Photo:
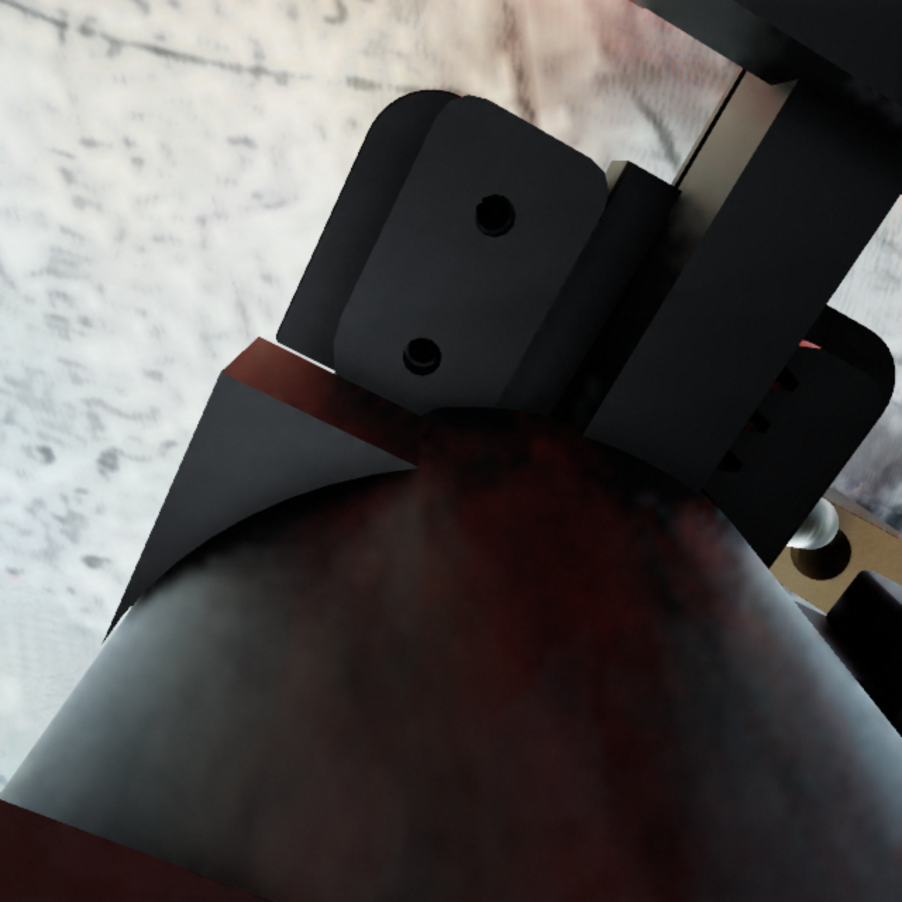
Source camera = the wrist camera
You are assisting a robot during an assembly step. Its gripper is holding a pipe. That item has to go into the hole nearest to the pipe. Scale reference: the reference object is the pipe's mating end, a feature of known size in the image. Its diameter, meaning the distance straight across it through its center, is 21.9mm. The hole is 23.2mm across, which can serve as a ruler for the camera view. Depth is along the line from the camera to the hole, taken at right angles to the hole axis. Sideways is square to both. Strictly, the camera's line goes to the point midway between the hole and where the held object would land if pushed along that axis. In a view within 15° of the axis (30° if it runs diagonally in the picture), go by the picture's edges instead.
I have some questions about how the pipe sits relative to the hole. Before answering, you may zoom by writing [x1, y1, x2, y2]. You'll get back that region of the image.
[722, 430, 902, 610]
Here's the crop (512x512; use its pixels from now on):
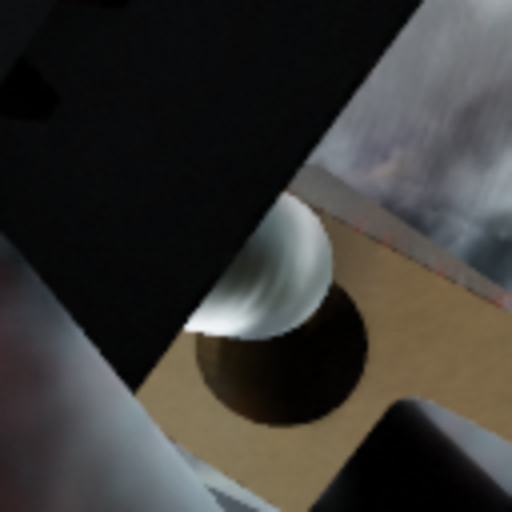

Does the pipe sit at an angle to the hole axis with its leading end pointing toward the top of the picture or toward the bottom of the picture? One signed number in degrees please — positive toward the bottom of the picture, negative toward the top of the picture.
-4.0

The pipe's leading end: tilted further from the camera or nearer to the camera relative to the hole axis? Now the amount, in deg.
Further, 5.5 degrees

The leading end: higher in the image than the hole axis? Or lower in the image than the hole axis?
Higher

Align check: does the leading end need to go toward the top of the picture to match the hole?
No

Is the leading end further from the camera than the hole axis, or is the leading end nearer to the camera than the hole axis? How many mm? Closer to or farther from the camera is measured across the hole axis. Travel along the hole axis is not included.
Further, 7.2 mm

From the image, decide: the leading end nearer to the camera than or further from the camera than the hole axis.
Further

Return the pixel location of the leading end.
(250,261)

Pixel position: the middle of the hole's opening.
(279,344)

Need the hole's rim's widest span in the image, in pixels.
173 px

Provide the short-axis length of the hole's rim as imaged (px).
163 px

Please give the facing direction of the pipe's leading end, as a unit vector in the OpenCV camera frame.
[0.64, 0.14, 0.76]

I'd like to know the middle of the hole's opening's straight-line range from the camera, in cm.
35.2 cm

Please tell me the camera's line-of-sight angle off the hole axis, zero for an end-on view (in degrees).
20.1 degrees

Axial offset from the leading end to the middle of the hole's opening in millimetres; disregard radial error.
3.9 mm

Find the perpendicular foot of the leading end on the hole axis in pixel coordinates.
(269,339)

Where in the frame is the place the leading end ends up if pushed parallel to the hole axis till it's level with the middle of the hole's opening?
(260,266)
